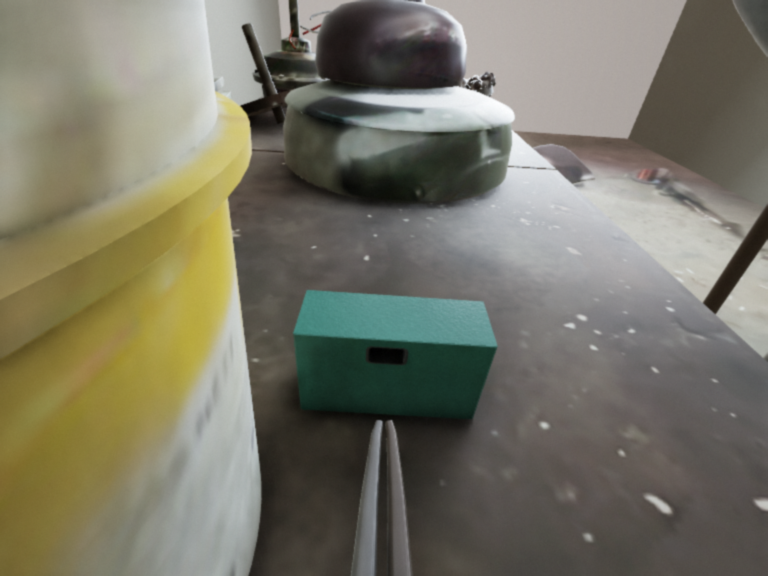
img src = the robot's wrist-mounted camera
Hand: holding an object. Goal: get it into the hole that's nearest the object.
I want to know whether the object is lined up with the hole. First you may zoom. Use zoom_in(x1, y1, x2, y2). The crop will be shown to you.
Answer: zoom_in(240, 226, 590, 576)
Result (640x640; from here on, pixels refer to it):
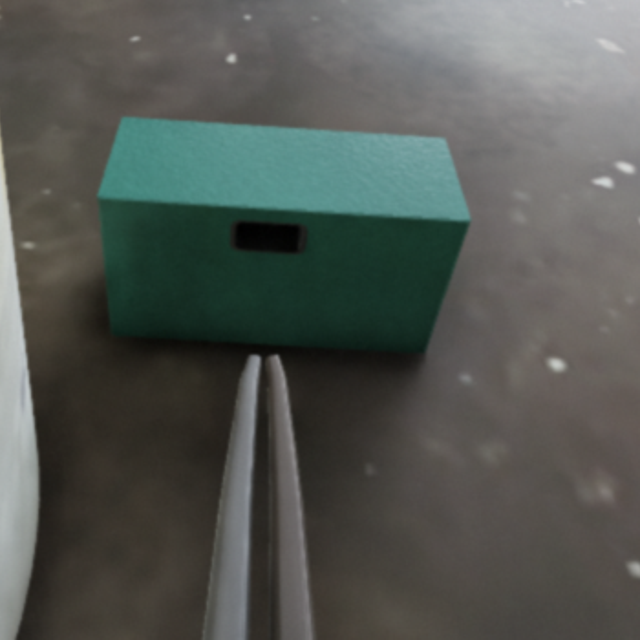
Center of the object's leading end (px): (263, 358)
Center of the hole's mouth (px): (268, 237)
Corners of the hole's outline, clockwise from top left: (235, 221), (304, 226), (300, 253), (233, 248)
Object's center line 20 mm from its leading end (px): (262, 470)
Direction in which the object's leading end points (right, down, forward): [0.01, -0.60, 0.80]
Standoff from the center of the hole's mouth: 34.2 mm
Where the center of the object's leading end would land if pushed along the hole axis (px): (266, 222)

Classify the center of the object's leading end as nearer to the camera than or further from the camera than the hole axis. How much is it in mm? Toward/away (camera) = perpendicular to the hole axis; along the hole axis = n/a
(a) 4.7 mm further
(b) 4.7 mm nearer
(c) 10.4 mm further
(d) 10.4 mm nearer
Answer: b

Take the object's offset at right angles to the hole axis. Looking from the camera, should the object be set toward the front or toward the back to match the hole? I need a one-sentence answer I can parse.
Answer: It should be set toward the back.

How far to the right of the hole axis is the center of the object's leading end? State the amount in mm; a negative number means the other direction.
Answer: -0.5
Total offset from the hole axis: 4.7 mm
